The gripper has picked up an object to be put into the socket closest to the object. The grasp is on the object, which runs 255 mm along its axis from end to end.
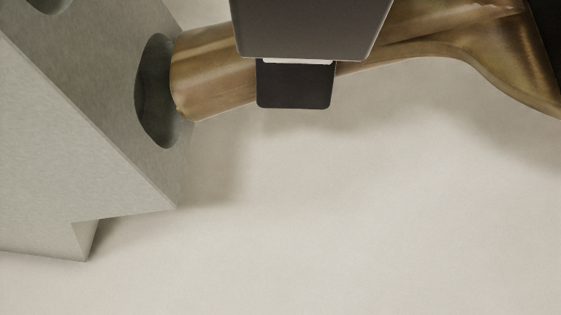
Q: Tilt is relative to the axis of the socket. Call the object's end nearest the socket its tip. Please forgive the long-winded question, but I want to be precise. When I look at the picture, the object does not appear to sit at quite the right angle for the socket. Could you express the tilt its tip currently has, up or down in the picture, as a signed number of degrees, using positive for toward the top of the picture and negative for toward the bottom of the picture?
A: -2.7°

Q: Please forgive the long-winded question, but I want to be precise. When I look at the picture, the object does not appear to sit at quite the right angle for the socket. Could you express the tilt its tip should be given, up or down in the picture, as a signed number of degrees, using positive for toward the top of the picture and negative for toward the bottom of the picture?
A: +2.7°

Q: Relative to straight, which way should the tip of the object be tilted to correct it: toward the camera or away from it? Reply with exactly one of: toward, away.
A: away

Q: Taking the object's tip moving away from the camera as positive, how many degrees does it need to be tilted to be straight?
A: 2.8°

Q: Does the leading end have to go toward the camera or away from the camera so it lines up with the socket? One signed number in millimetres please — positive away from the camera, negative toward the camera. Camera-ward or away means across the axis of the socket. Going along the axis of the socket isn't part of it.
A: -9.6

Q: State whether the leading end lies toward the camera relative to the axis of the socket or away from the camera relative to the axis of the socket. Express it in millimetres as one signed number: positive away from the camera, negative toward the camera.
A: 9.6
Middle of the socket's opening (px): [163, 89]
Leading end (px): [185, 76]
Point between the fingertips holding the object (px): [294, 60]
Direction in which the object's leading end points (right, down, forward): [-0.93, 0.20, 0.30]
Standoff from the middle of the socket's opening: 3.2 mm
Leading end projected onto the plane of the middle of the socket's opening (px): [176, 78]
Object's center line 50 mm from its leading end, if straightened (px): [332, 43]
